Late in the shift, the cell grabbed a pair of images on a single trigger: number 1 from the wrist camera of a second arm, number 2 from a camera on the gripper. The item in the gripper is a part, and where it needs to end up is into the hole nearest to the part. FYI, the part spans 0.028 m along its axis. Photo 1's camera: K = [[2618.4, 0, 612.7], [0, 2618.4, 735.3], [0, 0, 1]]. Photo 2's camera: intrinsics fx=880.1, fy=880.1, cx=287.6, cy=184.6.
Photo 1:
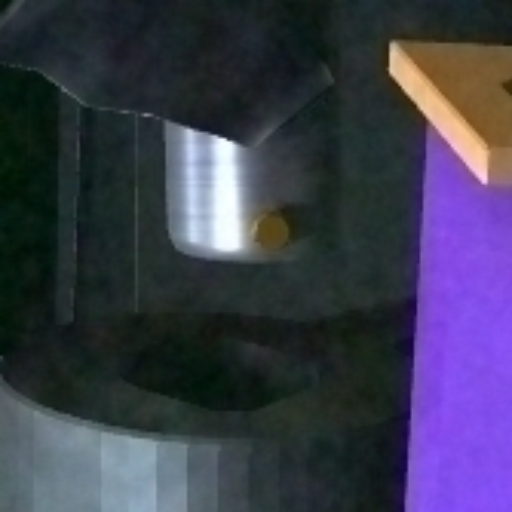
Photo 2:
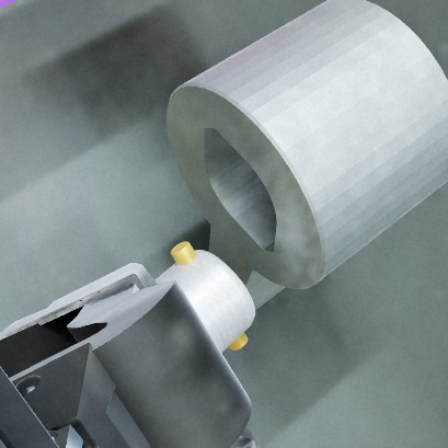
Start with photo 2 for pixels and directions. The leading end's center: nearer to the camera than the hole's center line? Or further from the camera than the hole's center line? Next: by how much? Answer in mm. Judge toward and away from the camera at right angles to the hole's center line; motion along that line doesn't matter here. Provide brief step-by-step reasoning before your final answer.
Photo 2: leading end at (224, 284), hole at (239, 191)
Photo 1: leading end at (256, 248), hole at (217, 370)
Let g be the gap along the axis, d the offset away from photo 2's camera, and s the offset downward in photo 2
s ≈ 13.5 mm
In photo 2 it looks 13.1 mm out along the axis: 0.91 g + 0.41 d - 0.02 s = 13.1
In photo 1 it looks 4.0 mm across the axis (right is positive): 0.86 d - 0.5 s = 4.0
Solving: g = 9.1 mm, d = 12.5 mm
=> further, 12.5 mm
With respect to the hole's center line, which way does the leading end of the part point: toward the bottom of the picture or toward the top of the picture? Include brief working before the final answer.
Leading end at (224, 284)
10 mm back along its center line: (188, 316)
If it were straight, that would be at (185, 312)
The difference has a component of 4.2 px toward the bottom of the picture
At about 5.06 px/mm, that's 4.2 / 5.06 = 0.8 mm
Its back end leans asin(0.8 / 10) = 5° that way, so its leading end points toward the top of the picture
=> up
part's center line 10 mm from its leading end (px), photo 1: (254, 158)
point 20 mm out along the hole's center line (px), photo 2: (157, 246)
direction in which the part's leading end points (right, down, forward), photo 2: [0.68, -0.57, 0.46]
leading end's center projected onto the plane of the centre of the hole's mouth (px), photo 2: (257, 260)
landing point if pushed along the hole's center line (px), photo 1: (253, 326)
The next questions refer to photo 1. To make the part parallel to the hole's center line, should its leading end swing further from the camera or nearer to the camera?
further
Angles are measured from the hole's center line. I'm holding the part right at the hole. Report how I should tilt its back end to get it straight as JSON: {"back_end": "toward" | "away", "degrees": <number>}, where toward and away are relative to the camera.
{"back_end": "toward", "degrees": 4}
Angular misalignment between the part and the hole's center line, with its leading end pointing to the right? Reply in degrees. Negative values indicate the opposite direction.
3
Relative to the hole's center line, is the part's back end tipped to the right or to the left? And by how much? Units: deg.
left, 3 degrees
